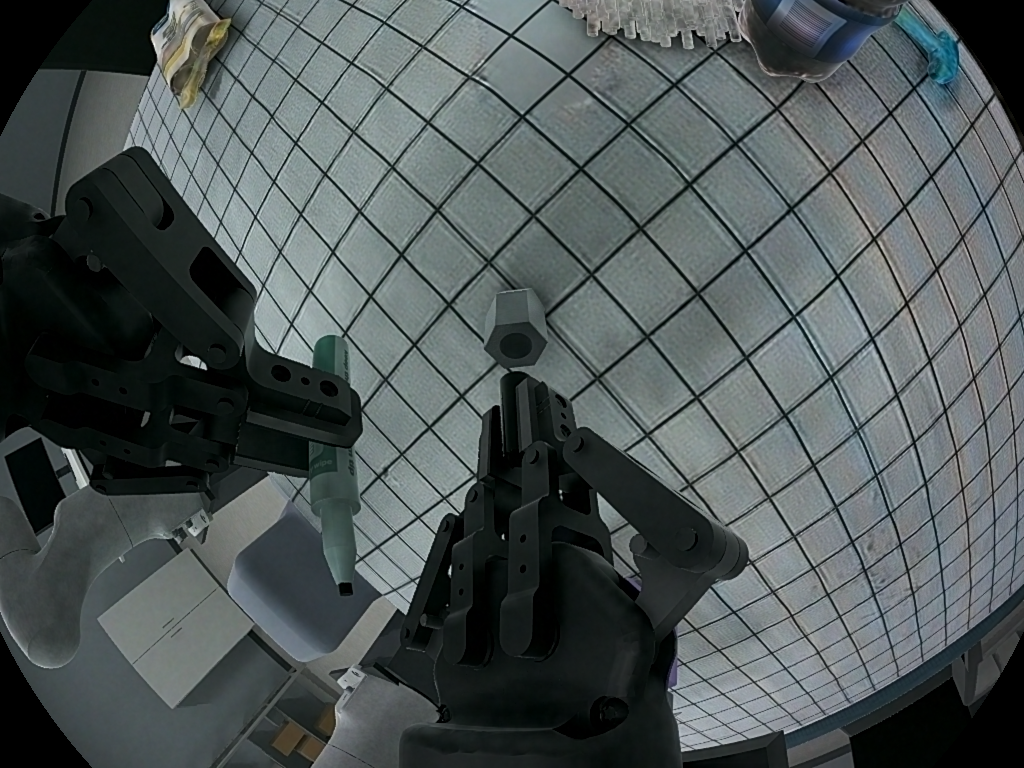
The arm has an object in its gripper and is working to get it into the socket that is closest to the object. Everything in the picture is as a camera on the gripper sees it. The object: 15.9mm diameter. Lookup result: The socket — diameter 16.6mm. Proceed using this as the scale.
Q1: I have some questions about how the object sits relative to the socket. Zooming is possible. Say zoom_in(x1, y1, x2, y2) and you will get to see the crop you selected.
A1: zoom_in(420, 320, 590, 490)
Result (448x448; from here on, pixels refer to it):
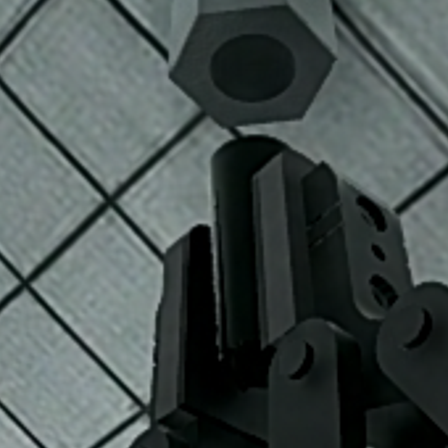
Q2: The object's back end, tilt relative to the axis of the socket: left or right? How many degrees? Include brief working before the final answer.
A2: Leading end at (253, 167)
30 mm back along its center line: (262, 302)
If it were straight, that would be at (257, 301)
The difference has a component of 4.9 px right
At about 6.53 px/mm, that's 4.9 / 6.53 = 0.8 mm
Its back end leans asin(0.8 / 30) = 2° that way, so its leading end points left
Answer: right, 2°
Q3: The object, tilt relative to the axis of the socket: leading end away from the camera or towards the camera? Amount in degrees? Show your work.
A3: Leading end at (253, 167)
30 mm back along its center line: (262, 302)
If it were straight, that would be at (257, 301)
The difference has a component of 1.4 px away from the camera
At about 4.12 px/mm, that's 1.4 / 4.12 = 0.3 mm
Its back end leans asin(0.3 / 30) = 1° that way, so its leading end points towards the camera
Answer: towards, 1°
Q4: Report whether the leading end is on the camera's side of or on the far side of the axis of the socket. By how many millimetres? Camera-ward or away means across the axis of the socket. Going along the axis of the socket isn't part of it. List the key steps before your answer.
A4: Leading end at (253, 167), socket at (252, 69)
Gap along the axis ≈ 24.8 mm
Pushed straight in, it lands at (250, 78)
Its miss has a component of 9.6 px away from the camera
Scale that way ≈ 4.13 px/mm
Offset = 9.6 / 4.13 = 2.3 mm
Answer: far side, 2.3 mm
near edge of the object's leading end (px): (252, 133)
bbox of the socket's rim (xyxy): [209, 33, 296, 102]
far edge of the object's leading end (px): (254, 199)
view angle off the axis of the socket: 38°
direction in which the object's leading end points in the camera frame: [-0.04, -0.69, 0.72]
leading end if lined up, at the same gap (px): (255, 157)
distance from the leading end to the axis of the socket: 2.4 mm
